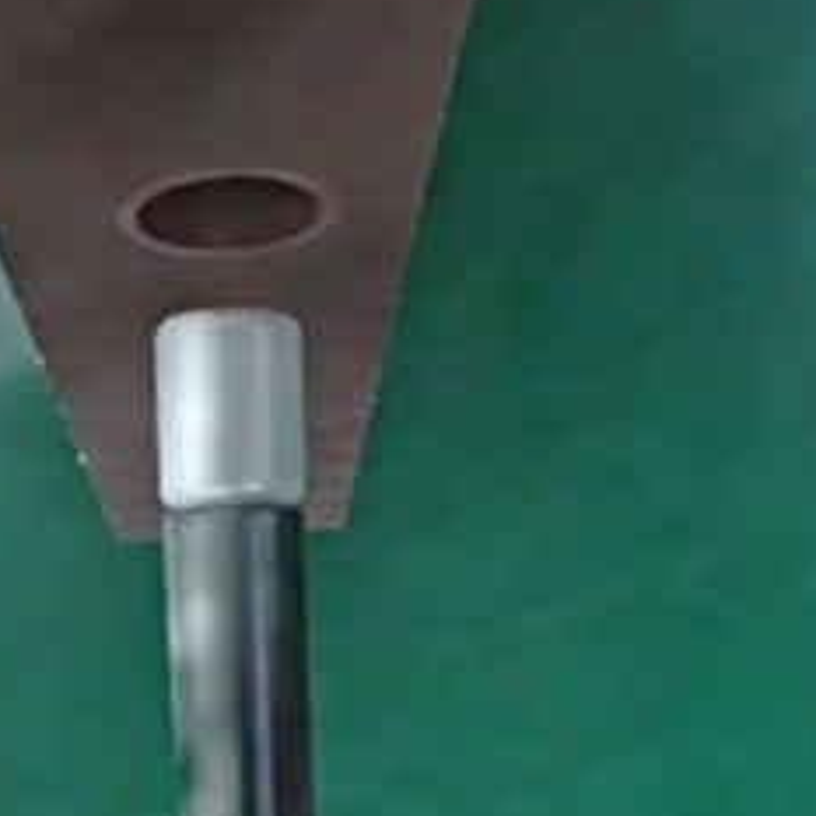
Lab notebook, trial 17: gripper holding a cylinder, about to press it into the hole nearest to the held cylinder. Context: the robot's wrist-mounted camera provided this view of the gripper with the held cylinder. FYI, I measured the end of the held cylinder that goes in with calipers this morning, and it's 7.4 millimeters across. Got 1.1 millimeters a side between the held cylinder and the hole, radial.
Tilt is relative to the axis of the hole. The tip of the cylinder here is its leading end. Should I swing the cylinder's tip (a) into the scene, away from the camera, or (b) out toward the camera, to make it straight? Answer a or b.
a
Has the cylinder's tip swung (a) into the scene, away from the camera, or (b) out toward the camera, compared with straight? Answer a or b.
b
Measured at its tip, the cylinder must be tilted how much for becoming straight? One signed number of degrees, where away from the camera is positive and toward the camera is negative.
+11.3°
